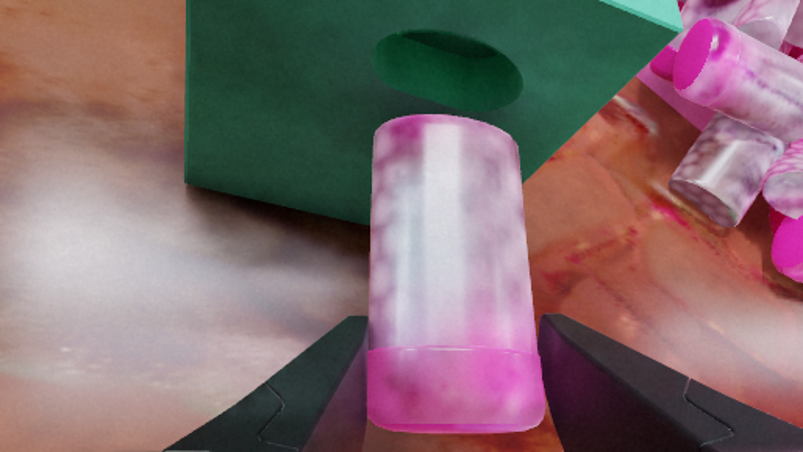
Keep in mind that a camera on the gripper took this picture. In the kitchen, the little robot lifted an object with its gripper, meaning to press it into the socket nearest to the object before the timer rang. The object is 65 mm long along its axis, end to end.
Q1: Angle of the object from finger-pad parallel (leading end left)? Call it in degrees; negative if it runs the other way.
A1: 0
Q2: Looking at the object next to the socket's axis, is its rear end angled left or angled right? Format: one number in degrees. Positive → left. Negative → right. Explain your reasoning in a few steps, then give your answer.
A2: Leading end at (449, 139)
50 mm back along its center line: (457, 355)
If it were straight, that would be at (444, 347)
The difference has a component of 13.7 px right
At about 5.11 px/mm, that's 13.7 / 5.11 = 2.7 mm
Its rear end leans asin(2.7 / 50) = 3° that way, so its leading end points left
=> -3
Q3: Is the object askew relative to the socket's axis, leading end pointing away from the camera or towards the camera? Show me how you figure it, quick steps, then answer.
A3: Leading end at (449, 139)
50 mm back along its center line: (457, 355)
If it were straight, that would be at (444, 347)
The difference has a component of 9.3 px away from the camera
At about 1.48 px/mm, that's 9.3 / 1.48 = 6.3 mm
Its rear end leans asin(6.3 / 50) = 7° that way, so its leading end points towards the camera
=> Towards
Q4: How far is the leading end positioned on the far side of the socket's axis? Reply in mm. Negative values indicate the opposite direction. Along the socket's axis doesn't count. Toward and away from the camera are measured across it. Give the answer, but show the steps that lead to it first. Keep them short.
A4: Leading end at (449, 139), socket at (450, 71)
Gap along the axis ≈ 11.9 mm
Pushed straight in, it lands at (450, 100)
Its miss has a component of 28.5 px away from the camera
Scale that way ≈ 3.08 px/mm
Offset = 28.5 / 3.08 = 9.3 mm
=> 9.3
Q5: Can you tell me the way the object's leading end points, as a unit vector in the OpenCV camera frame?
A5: [0.00, -0.94, 0.34]
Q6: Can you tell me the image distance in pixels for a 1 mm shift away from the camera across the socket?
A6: 3.3
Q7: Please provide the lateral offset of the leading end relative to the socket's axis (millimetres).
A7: 9.2 mm
